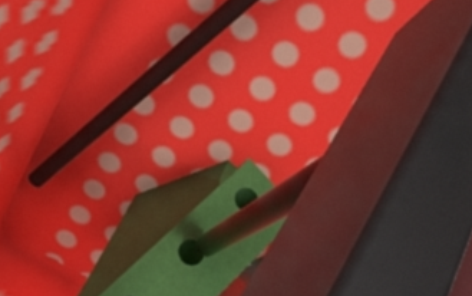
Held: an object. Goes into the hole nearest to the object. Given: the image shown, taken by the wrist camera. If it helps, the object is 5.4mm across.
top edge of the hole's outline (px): [191, 239]
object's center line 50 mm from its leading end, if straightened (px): [292, 178]
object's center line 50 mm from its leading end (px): [276, 204]
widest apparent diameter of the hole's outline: 27 px
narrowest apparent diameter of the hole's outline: 25 px
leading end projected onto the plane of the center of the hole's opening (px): [202, 248]
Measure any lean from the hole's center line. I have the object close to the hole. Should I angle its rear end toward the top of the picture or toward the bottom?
Top
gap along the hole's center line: 2.8 mm
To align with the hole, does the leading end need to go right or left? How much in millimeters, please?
left, 2.9 mm
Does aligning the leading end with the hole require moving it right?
no
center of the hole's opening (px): [191, 252]
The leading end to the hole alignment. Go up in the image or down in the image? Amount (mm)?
down, 1.3 mm
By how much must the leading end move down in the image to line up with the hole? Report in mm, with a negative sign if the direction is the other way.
1.3
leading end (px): [206, 245]
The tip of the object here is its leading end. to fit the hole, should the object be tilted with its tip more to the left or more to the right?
left
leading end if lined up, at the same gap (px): [194, 249]
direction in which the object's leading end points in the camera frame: [-0.29, 0.18, 0.94]
